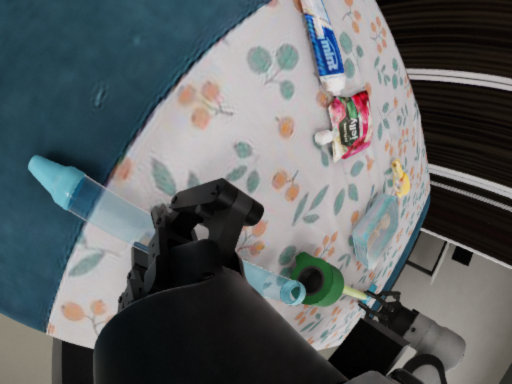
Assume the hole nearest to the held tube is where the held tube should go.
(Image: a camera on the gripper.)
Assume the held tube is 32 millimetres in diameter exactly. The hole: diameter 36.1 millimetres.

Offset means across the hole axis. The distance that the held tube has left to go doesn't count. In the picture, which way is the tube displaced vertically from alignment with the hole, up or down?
Down
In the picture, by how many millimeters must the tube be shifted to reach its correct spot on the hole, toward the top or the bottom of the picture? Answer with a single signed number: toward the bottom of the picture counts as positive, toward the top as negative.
-23 mm
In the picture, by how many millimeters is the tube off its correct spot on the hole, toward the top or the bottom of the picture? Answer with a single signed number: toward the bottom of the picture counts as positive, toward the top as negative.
+23 mm
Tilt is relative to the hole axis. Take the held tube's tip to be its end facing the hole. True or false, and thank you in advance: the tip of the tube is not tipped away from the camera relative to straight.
True
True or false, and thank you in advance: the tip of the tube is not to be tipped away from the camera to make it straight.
False
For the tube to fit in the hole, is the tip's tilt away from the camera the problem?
No
